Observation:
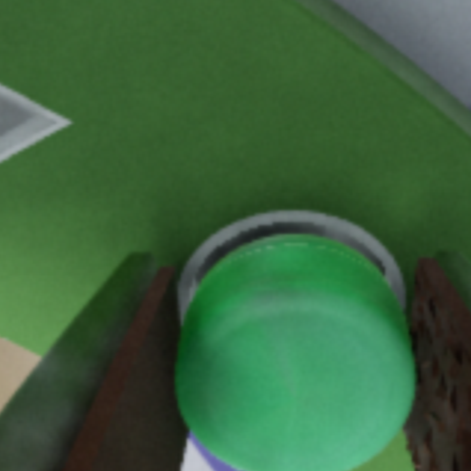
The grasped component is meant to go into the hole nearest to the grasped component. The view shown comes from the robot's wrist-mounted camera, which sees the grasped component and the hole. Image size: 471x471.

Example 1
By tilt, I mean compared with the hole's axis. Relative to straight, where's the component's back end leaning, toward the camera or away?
It's leaning toward the camera.
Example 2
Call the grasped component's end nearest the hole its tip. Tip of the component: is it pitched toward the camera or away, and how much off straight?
Away, 11°
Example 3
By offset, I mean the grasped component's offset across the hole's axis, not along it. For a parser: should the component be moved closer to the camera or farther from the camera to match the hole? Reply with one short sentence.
It should be moved farther from the camera.
